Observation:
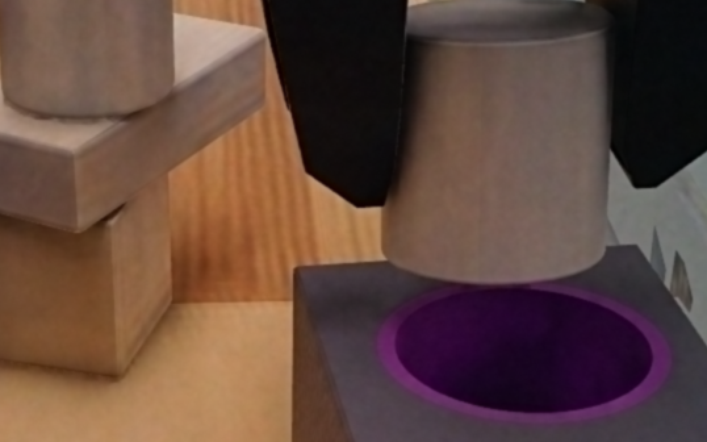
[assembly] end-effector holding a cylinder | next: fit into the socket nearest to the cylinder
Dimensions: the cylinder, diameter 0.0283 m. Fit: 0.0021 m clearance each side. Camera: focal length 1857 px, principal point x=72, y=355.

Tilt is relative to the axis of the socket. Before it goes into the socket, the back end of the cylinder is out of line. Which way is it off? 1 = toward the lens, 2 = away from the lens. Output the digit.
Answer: 2
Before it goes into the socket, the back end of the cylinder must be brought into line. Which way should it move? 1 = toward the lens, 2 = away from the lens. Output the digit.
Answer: 1
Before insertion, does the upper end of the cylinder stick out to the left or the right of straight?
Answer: left
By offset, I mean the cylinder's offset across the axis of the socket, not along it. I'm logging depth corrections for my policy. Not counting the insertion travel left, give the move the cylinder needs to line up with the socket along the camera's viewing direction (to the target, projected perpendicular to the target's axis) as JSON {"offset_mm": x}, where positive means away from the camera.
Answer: {"offset_mm": -5.7}
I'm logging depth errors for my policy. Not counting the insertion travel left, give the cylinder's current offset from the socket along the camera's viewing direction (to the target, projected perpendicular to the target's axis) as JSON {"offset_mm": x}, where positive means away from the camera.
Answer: {"offset_mm": 5.7}
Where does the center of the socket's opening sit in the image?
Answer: x=521, y=346
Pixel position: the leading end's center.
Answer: x=491, y=250
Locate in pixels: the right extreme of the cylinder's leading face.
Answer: x=605, y=252
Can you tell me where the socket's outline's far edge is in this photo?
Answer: x=525, y=288
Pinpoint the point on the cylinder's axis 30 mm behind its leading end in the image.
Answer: x=497, y=19
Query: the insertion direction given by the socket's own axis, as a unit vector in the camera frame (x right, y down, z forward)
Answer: [0.05, 0.87, 0.50]
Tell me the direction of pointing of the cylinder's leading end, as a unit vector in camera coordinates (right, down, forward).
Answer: [0.06, 0.93, 0.36]
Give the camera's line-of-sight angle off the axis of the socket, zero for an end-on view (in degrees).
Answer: 61°
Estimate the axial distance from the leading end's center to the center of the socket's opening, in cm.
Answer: 1.08 cm
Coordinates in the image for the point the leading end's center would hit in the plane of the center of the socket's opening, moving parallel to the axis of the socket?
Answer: x=486, y=323
